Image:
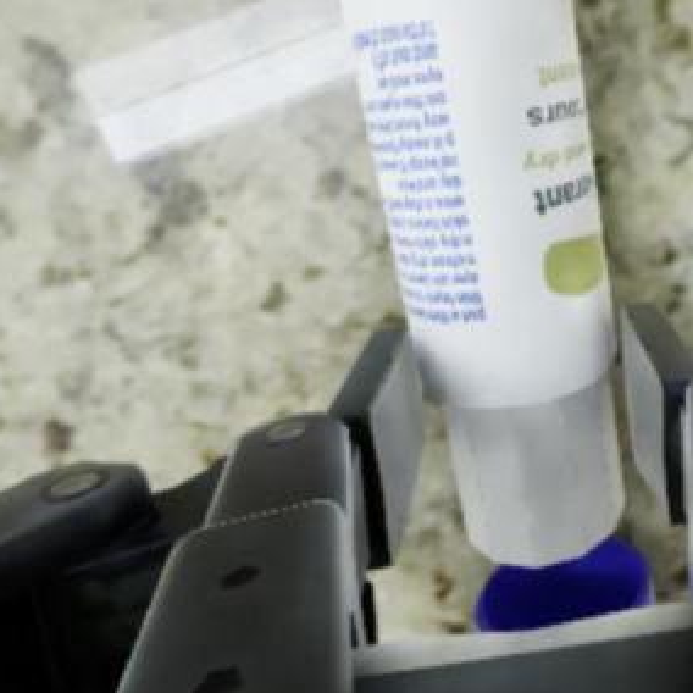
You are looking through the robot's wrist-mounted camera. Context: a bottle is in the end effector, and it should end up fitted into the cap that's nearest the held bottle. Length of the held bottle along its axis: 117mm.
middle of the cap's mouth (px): (563, 585)
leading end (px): (545, 508)
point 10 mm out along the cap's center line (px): (554, 540)
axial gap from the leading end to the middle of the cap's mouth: 17.4 mm
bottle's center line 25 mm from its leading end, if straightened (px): (523, 391)
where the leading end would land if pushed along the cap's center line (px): (559, 587)
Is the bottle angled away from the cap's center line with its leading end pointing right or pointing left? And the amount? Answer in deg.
1° left
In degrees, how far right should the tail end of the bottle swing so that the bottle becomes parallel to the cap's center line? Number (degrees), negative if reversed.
-1
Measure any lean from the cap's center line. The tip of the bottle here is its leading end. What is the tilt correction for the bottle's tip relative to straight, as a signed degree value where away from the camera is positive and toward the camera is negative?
-10°
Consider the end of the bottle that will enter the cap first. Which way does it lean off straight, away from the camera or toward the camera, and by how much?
Away from the camera, 10°
